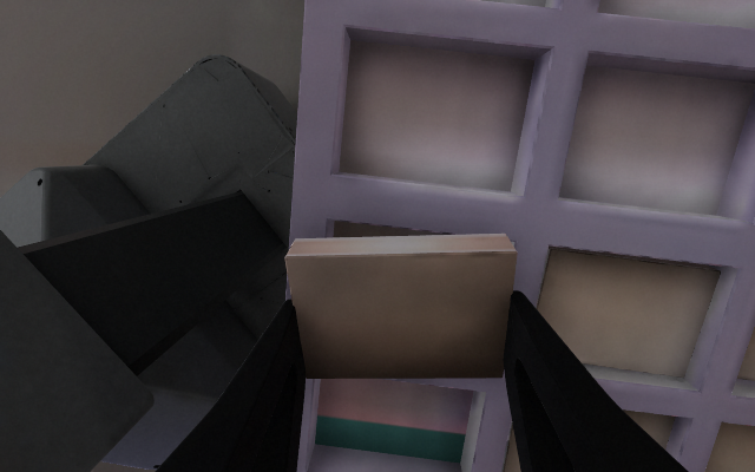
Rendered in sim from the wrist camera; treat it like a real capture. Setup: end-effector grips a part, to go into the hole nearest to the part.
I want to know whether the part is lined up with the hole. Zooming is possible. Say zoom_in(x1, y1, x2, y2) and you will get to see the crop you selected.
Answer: zoom_in(140, 42, 570, 472)
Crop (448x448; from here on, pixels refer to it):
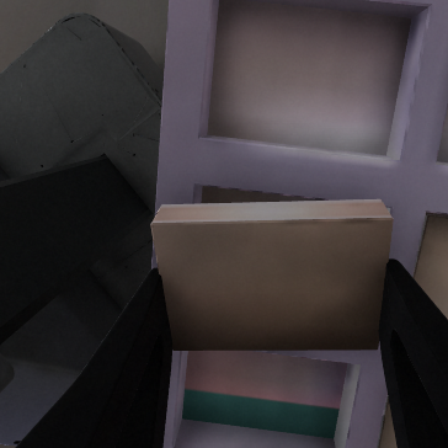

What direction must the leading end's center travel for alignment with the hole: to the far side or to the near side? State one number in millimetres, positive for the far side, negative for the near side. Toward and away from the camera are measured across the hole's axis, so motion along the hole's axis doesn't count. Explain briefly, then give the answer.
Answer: Leading end at (271, 267), hole at (283, 263)
Gap along the axis ≈ 15.7 mm
Pushed straight in, it lands at (270, 247)
Its miss has a component of 16.7 px to the near side
Scale that way ≈ 3.22 px/mm
Offset = 16.7 / 3.22 = 5.2 mm
Answer: +5.2

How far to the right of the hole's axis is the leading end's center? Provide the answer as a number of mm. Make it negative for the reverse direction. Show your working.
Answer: Leading end at (271, 267), hole at (283, 263)
Gap along the axis ≈ 15.7 mm
Pushed straight in, it lands at (270, 247)
Its miss has a component of 11.8 px left
Scale that way ≈ 3.39 px/mm
Offset = 11.8 / 3.39 = 3.5 mm
Answer: -3.5

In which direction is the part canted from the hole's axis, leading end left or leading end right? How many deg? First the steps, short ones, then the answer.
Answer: Leading end at (271, 267)
10 mm back along its center line: (271, 291)
If it were straight, that would be at (271, 283)
The difference has a component of 0.7 px left
At about 4.29 px/mm, that's 0.7 / 4.29 = 0.2 mm
Its back end leans asin(0.2 / 10) = 1° that way, so its leading end points right
Answer: 1° right

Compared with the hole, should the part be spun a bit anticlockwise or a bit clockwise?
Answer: clockwise

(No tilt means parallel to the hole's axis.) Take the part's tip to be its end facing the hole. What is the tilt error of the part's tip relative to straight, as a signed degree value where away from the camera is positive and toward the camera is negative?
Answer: -13°
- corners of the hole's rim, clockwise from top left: (195, 184), (392, 207), (367, 338), (184, 314)
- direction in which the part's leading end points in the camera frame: [0.04, -0.43, 0.90]
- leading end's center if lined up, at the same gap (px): (286, 285)
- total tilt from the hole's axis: 13°
